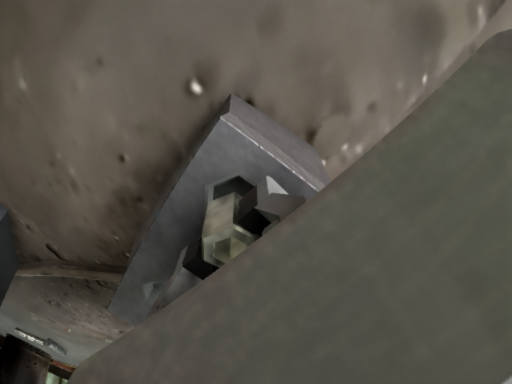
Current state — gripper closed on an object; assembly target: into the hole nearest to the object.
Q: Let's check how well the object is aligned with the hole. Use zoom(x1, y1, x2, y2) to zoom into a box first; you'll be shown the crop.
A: zoom(170, 140, 310, 280)
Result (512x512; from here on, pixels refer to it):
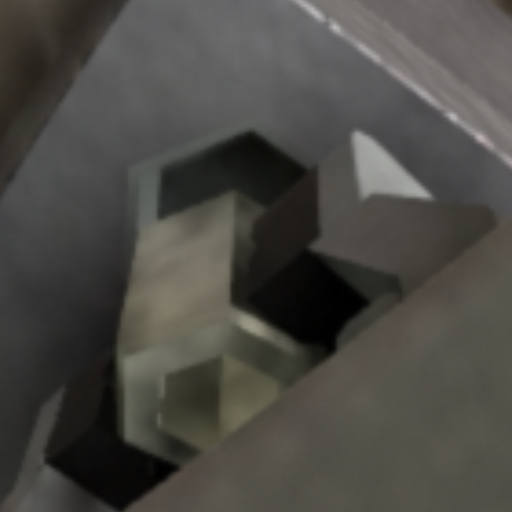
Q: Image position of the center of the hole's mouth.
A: [238, 244]
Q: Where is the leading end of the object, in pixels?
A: [227, 279]
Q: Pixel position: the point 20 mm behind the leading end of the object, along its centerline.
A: [222, 394]
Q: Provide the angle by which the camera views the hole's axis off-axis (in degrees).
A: 26.1 deg
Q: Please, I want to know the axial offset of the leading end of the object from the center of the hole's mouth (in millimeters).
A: 2.9 mm
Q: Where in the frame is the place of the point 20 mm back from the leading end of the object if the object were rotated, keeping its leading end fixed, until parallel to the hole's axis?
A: [201, 372]
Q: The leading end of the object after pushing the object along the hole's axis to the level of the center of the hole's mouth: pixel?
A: [230, 268]
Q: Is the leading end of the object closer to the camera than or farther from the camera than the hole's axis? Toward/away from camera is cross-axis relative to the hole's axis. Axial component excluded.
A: Farther
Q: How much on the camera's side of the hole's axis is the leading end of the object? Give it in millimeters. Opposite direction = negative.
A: -3.3
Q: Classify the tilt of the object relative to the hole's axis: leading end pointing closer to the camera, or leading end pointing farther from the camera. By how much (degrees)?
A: Closer, 6.1 deg
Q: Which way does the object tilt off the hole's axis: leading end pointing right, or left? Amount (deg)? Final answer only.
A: Left, 7.3 deg
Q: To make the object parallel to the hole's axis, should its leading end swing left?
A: No
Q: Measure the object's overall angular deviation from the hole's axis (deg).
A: 9.5 deg
